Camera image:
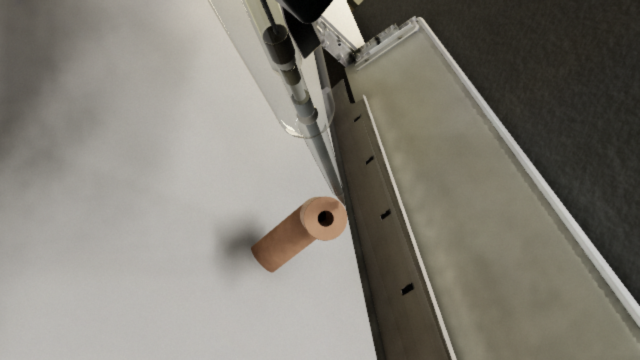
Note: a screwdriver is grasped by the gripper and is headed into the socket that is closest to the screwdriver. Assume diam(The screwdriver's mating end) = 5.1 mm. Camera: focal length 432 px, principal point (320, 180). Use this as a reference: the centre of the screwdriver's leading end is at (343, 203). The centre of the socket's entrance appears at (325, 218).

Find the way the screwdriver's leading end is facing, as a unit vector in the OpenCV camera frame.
[0.18, 0.37, 0.91]

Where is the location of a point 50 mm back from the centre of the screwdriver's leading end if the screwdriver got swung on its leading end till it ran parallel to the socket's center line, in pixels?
(370, 205)

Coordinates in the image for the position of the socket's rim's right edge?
(333, 218)

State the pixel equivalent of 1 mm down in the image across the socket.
2.7

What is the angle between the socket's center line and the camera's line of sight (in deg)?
6.4 degrees

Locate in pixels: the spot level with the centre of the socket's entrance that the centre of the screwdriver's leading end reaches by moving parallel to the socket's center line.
(342, 203)

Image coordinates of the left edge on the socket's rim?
(317, 218)

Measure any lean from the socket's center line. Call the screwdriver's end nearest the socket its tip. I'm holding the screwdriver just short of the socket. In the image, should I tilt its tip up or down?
Up

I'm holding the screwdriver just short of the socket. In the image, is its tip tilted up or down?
Down

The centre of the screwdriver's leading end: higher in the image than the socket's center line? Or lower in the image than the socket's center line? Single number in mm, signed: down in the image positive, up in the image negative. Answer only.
-5.9

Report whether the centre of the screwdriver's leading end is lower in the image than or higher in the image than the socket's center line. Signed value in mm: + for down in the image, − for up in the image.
-5.9

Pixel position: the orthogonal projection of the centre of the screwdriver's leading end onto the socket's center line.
(326, 218)

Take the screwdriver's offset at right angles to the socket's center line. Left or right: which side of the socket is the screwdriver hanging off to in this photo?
right

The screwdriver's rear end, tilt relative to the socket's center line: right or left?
left

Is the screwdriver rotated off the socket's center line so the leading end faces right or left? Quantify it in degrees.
right, 15.0 degrees
